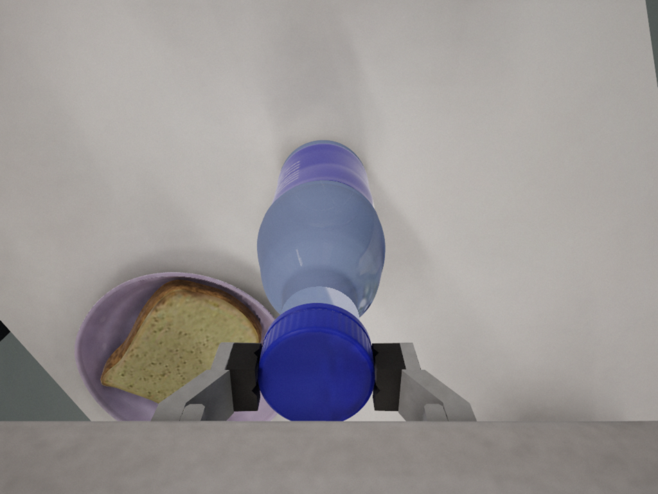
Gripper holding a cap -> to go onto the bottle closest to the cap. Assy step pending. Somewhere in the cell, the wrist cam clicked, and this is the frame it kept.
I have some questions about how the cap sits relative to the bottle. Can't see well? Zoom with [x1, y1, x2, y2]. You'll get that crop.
[180, 200, 420, 440]
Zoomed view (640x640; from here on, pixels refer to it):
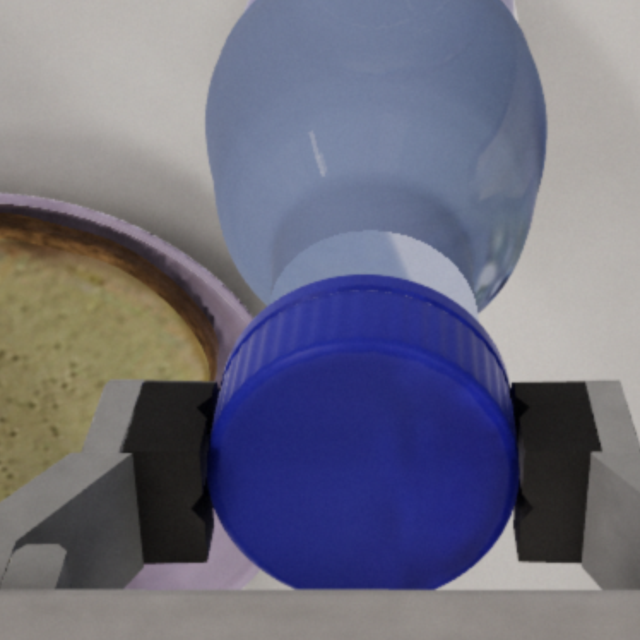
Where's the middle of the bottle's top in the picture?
[374, 321]
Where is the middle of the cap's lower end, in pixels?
[365, 404]
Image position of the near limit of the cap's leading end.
[367, 271]
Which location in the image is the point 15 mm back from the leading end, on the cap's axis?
[362, 467]
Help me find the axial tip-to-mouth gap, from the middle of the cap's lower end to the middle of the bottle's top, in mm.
30 mm
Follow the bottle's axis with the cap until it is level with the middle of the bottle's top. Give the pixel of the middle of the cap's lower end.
[367, 286]
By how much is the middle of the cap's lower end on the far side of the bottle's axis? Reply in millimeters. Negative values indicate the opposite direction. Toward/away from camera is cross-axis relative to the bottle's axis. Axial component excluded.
-7
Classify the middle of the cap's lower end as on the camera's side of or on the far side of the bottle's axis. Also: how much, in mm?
camera's side, 7 mm
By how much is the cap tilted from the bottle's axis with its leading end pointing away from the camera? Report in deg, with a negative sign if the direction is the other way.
6.2
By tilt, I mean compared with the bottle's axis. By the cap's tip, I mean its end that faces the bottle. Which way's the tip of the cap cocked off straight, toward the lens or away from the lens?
Away
